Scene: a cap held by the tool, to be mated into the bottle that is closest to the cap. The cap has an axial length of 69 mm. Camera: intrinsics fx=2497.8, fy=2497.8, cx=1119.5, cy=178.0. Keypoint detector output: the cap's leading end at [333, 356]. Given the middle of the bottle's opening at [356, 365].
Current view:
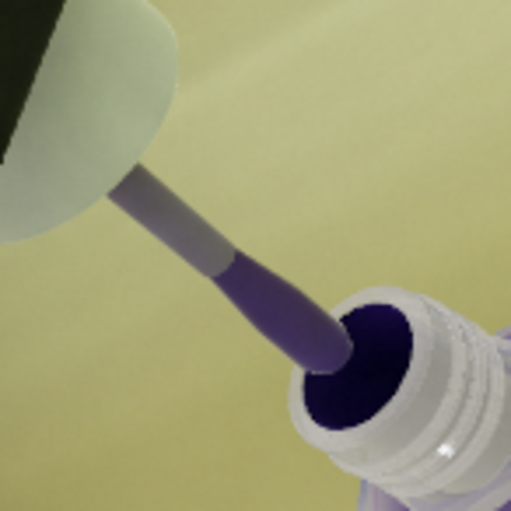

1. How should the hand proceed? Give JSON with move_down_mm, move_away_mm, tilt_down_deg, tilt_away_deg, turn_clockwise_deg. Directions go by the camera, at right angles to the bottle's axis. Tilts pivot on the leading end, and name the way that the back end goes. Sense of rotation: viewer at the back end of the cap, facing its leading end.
{"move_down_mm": -0.2, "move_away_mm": 0.0, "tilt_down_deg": 8, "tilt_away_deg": 0, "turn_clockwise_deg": 0}
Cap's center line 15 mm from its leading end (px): [192, 237]
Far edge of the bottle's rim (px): [316, 342]
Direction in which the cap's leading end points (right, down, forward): [0.34, 0.55, 0.76]
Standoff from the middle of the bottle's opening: 2.1 mm
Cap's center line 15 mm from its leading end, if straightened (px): [172, 264]
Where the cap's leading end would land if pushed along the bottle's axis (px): [354, 368]
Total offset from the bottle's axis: 0.2 mm
